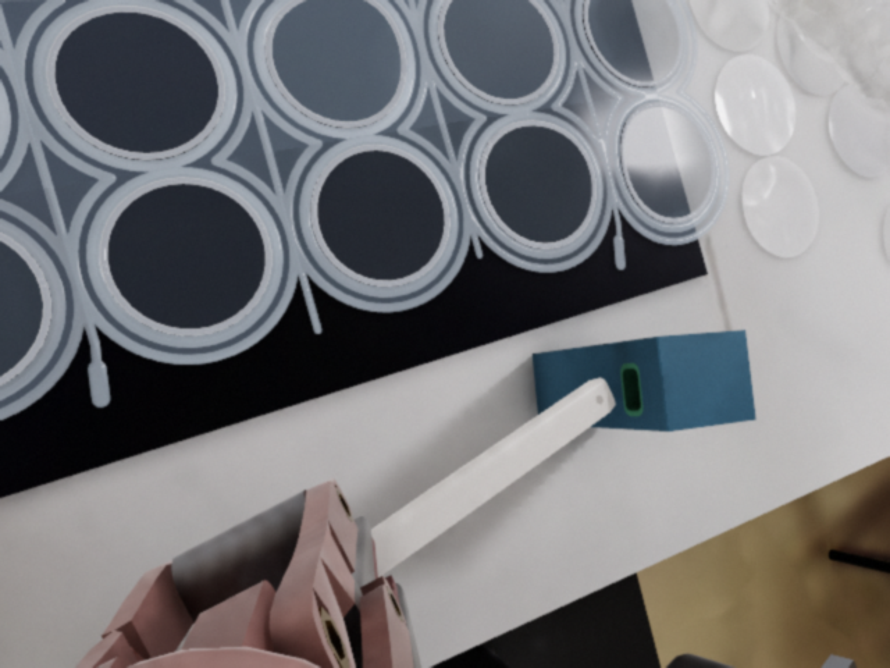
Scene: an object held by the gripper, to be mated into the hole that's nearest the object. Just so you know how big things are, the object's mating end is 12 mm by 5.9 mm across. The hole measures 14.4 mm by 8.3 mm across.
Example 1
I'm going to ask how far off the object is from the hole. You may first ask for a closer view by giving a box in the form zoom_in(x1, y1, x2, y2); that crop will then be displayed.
zoom_in(490, 320, 670, 500)
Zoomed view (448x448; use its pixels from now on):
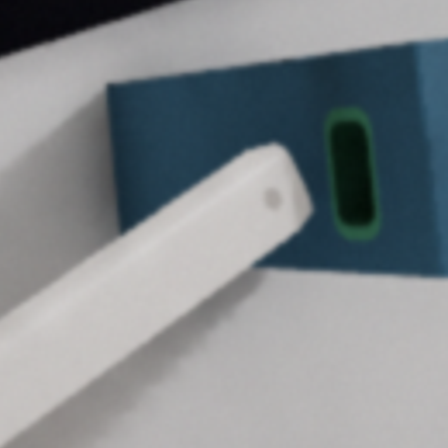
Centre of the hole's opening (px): (352, 173)
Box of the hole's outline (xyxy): [329, 120, 375, 227]
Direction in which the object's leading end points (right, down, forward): [0.76, -0.41, 0.50]
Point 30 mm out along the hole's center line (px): (160, 194)
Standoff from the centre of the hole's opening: 0.0095 m
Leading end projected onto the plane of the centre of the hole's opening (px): (350, 170)
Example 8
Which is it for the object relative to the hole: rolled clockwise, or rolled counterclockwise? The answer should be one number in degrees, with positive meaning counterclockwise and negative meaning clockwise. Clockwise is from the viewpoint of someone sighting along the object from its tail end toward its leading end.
+2
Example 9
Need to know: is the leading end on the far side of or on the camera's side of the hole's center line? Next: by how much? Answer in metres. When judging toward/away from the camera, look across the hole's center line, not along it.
0.0002 m to the far side
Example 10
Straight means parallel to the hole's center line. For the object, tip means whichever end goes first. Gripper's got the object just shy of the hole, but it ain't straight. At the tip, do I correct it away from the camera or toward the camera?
Toward
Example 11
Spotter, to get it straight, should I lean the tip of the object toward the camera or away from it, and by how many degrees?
Toward the camera, 8°
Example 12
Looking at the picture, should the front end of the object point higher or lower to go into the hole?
lower
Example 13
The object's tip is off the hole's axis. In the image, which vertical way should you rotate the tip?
Down
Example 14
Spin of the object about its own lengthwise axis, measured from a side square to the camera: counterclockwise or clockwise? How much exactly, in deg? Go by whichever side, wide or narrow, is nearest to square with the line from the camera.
19 deg clockwise
